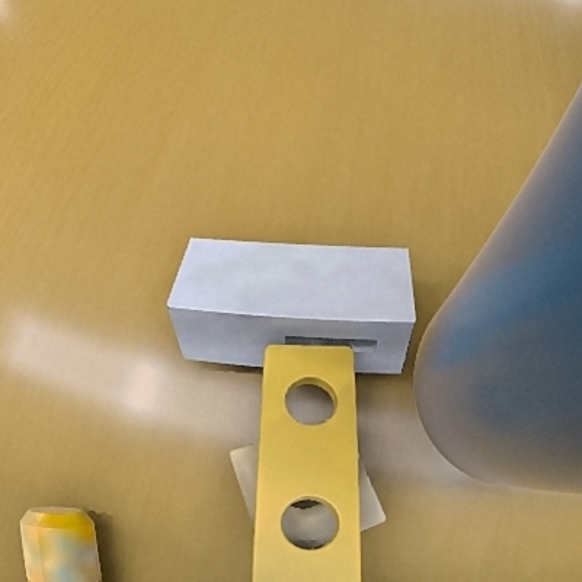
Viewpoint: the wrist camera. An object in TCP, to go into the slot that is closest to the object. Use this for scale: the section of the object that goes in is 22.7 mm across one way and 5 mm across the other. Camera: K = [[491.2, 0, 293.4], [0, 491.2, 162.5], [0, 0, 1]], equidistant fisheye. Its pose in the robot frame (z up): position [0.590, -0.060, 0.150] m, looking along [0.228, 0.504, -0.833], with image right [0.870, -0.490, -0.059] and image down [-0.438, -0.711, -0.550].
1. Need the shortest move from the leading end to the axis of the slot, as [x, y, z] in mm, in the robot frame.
[4.3, -3.0, -0.3]
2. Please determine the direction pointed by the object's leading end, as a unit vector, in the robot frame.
[0.49, 0.84, -0.25]
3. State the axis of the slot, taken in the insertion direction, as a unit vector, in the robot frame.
[0.51, 0.77, -0.39]
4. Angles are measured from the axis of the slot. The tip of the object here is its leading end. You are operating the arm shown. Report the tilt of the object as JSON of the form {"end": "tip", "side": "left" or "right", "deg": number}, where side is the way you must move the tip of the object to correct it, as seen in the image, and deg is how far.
{"end": "tip", "side": "right", "deg": 4}
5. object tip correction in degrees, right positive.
4
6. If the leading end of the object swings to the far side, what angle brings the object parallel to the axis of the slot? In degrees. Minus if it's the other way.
9
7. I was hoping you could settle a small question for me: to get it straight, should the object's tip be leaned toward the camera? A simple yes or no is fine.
No
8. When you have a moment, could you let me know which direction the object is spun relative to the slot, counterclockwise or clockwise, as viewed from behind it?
Clockwise
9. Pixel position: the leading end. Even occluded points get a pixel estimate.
(309, 347)
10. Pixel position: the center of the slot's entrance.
(330, 344)
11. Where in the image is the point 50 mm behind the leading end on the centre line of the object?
(305, 542)
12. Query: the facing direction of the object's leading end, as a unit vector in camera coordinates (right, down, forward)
[0.03, -0.67, 0.74]
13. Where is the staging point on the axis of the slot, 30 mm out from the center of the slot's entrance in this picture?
(324, 449)
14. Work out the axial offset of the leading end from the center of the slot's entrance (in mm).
2 mm
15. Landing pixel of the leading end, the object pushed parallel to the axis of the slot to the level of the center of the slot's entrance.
(310, 343)
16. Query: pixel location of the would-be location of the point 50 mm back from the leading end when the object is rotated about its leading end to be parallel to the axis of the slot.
(290, 537)
